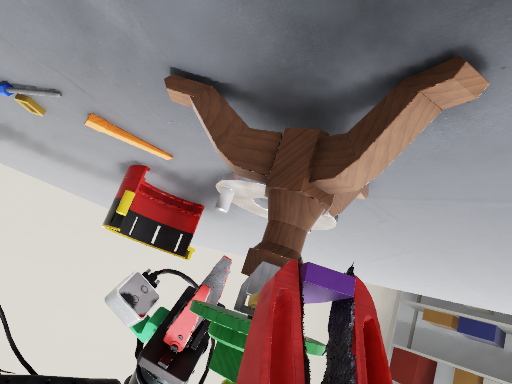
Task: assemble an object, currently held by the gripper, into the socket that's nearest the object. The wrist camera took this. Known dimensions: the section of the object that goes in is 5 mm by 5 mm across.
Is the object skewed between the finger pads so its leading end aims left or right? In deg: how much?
Right, 0.1 degrees
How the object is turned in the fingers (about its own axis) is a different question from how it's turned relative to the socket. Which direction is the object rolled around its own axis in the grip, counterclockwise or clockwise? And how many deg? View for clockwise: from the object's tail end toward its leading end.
Clockwise, 0.9 degrees
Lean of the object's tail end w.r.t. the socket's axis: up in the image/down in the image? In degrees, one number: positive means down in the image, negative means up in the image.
-4.9
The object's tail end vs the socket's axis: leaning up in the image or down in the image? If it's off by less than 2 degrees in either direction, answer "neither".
Up
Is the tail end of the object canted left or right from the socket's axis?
Right
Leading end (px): (251, 301)
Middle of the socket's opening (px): (250, 301)
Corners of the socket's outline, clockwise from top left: (246, 293), (258, 297), (254, 310), (242, 305)
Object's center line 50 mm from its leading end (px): (296, 289)
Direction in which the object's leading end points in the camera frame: [-0.32, 0.34, 0.88]
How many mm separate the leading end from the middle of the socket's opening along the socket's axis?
Unclear when looking along the axis: roughly 0 to 15 mm. A side view would settle it.
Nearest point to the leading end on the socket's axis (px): (250, 301)
